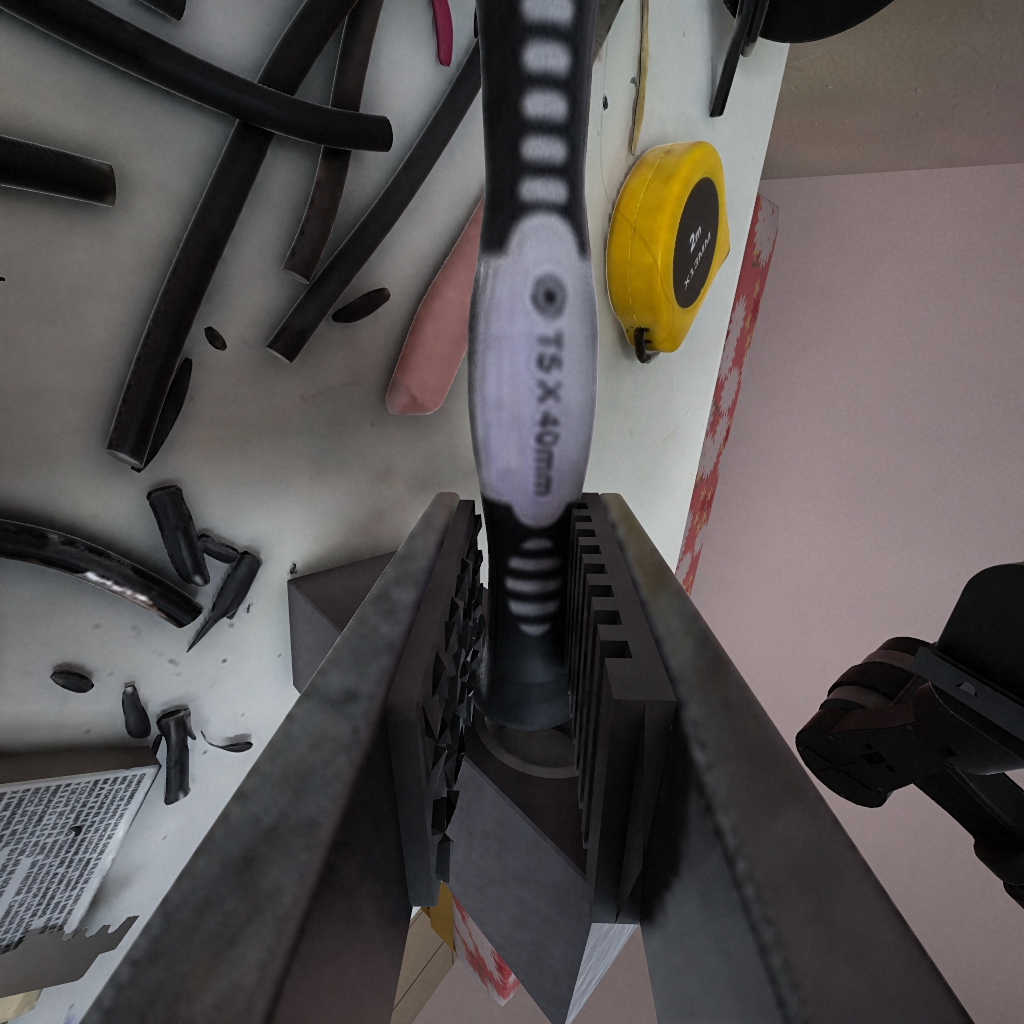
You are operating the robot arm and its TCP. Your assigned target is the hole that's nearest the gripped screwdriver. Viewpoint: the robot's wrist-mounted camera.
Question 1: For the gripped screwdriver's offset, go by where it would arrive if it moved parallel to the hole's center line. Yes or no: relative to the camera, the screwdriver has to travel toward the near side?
No
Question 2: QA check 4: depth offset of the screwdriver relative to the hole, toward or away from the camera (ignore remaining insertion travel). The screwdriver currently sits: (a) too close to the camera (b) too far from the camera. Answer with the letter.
a
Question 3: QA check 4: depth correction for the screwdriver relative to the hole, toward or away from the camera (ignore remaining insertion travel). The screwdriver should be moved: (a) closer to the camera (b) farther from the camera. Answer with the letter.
b
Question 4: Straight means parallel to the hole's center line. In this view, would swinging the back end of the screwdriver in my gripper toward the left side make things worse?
Yes
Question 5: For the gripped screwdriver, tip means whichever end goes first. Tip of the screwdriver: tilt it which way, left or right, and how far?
6° to the left
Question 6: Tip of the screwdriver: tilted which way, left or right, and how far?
6° to the right
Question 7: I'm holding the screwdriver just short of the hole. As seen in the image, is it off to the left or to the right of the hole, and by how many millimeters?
To the left, 3.1 mm
